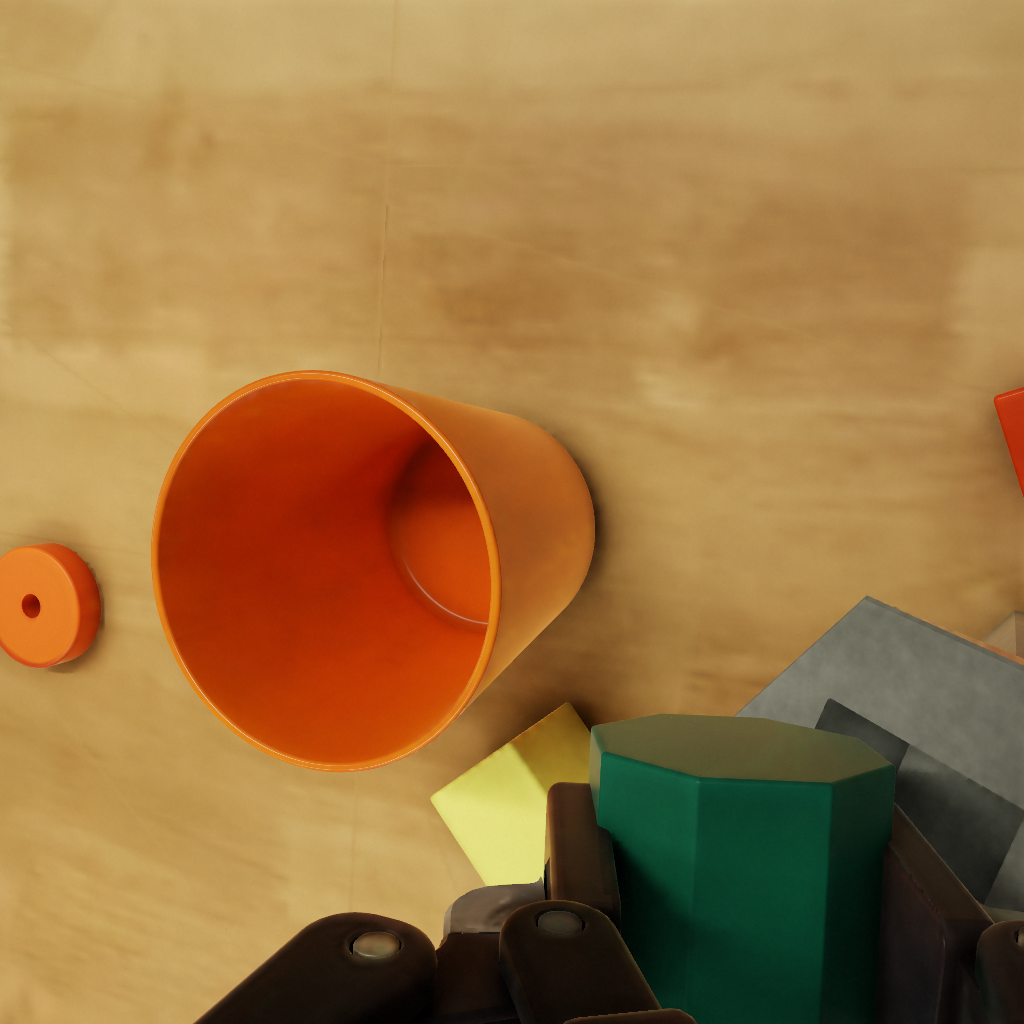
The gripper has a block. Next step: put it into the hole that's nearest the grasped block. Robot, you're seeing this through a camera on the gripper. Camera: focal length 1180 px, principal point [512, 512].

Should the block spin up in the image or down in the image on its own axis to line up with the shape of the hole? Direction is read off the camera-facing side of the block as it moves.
Down

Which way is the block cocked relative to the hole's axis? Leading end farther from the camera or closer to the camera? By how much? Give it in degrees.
Farther, 12 degrees

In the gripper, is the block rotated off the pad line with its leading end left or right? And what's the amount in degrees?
Right, 46 degrees

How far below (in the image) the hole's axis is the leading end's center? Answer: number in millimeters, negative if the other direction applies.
0

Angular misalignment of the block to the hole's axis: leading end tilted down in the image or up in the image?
Up

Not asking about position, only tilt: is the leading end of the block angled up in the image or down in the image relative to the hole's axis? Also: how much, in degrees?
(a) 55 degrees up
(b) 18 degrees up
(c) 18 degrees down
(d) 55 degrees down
b

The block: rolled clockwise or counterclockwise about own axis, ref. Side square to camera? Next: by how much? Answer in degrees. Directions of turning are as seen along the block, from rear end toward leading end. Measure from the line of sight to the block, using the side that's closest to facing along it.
Clockwise, 31 degrees

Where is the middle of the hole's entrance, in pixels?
[862, 870]

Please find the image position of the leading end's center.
[803, 858]

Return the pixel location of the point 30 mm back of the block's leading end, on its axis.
[674, 905]

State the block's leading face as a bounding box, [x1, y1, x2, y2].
[741, 715, 870, 1011]

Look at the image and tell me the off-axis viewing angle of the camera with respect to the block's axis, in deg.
35 degrees

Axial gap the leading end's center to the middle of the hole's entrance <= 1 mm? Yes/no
No

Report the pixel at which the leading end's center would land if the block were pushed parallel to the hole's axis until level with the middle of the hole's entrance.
[862, 871]

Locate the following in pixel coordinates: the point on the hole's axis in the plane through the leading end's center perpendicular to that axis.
[803, 857]
